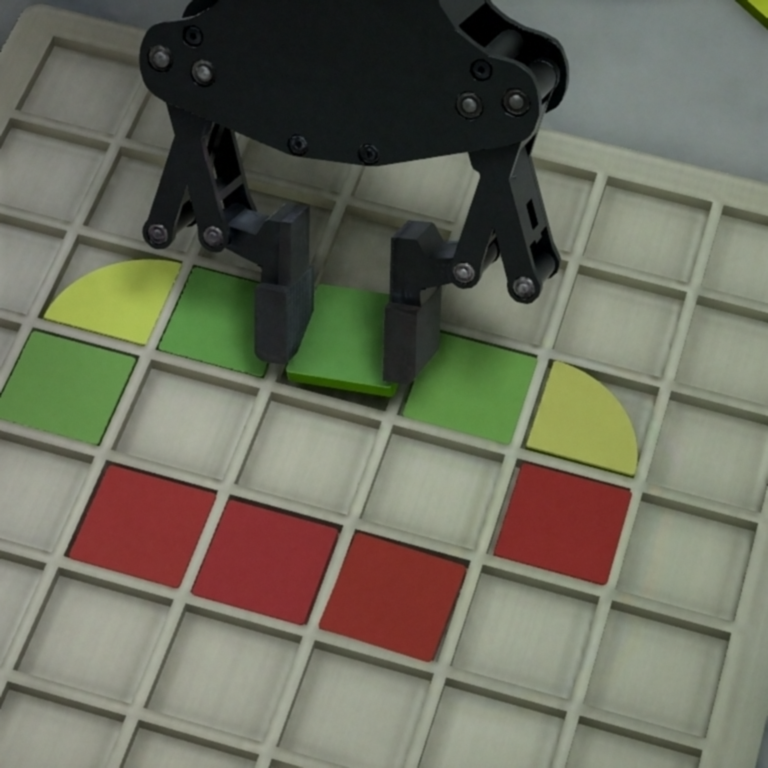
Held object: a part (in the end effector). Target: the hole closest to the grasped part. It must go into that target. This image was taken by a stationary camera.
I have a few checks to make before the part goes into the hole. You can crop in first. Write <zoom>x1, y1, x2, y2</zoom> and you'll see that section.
<zoom>240, 160, 550, 470</zoom>
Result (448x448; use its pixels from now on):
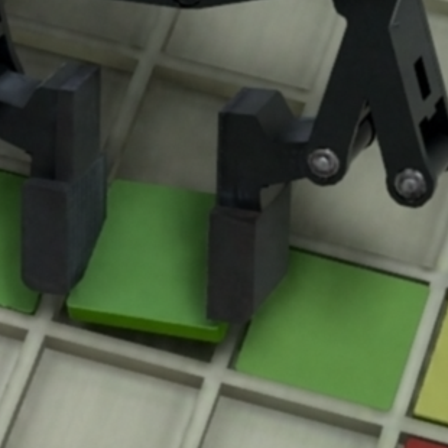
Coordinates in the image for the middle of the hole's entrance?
(154, 278)
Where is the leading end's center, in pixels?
(168, 266)
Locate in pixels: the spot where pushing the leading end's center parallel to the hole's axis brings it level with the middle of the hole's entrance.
(167, 282)
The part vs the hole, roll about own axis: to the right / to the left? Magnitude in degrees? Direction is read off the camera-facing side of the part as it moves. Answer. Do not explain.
0°
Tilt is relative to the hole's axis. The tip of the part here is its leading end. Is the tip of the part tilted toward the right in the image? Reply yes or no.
yes
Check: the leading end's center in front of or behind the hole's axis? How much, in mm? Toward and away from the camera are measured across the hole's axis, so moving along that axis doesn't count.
0.7 mm in front
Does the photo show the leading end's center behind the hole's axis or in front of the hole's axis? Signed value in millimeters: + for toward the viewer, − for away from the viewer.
0.7
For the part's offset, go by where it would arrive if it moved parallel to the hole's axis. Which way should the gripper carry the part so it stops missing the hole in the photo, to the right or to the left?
It should carry it to the left.
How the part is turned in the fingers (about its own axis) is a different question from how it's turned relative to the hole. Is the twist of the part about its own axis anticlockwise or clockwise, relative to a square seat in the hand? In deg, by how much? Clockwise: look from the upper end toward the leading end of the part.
0°
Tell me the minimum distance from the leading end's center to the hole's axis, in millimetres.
2.2
